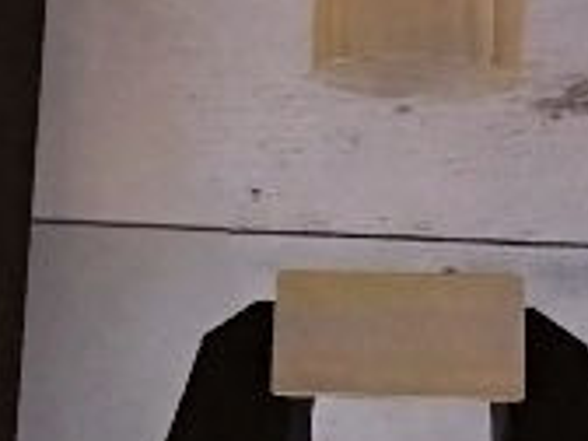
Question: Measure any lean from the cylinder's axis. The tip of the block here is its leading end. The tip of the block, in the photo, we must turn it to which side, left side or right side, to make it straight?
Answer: right
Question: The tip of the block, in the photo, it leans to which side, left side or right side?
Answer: left
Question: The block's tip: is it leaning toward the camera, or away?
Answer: away
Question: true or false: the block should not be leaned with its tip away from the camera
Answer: true
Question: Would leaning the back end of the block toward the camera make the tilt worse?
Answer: Yes
